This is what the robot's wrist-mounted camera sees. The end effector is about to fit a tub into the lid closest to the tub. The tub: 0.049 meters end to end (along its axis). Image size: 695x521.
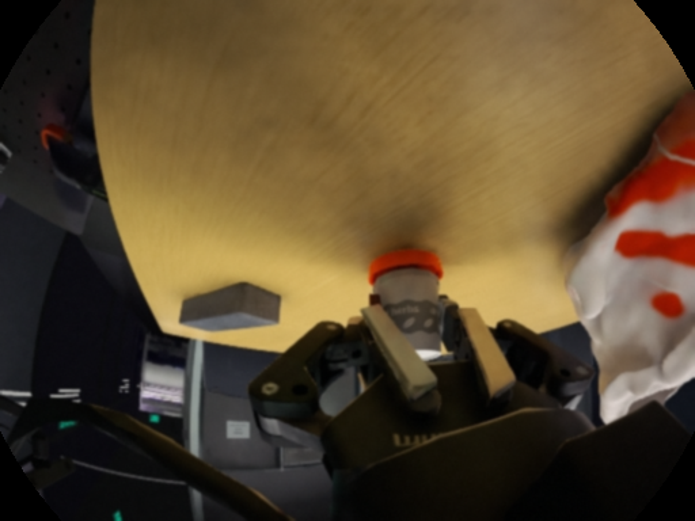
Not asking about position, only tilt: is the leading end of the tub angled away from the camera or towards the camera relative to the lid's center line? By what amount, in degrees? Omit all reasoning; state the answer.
6.9° away

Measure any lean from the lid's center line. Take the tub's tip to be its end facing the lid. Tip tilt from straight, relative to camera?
6.9° away from the camera.

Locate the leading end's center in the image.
[406, 285]

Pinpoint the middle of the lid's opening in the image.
[406, 279]

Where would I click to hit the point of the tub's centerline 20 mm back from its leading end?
[408, 312]

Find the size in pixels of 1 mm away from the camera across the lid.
0.5

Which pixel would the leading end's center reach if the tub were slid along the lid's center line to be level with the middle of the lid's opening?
[405, 279]
